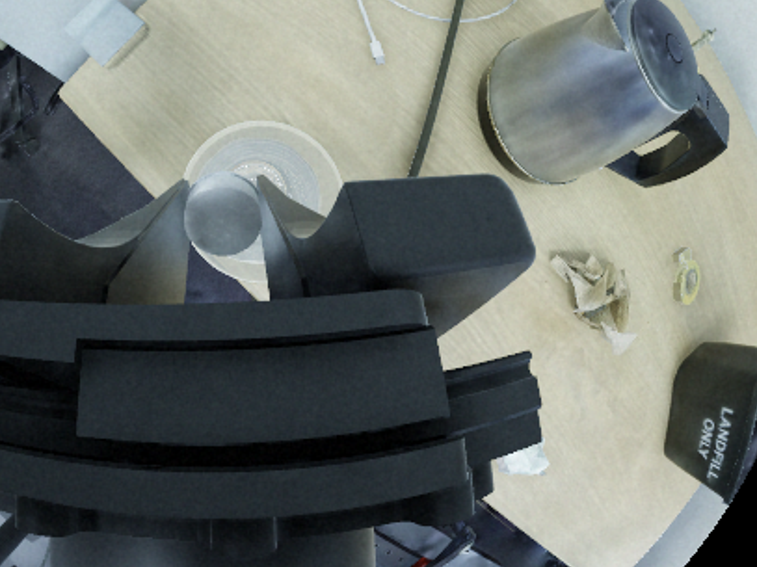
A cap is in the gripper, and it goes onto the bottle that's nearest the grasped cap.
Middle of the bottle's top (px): (253, 193)
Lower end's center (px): (223, 208)
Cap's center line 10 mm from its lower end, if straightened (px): (220, 207)

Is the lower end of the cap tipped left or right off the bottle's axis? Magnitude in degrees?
Left, 5°
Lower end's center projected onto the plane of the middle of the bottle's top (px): (226, 209)

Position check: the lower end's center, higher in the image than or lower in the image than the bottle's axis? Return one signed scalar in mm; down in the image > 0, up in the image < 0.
+6.2

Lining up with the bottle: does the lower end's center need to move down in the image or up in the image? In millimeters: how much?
Up, 6.2 mm
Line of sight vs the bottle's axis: 5°

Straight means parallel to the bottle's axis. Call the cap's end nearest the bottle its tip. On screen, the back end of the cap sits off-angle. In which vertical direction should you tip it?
Up

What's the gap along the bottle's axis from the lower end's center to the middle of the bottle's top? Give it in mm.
Hard to tell from nearly end-on: roughly 0 to 14 mm. A look from the side would help.
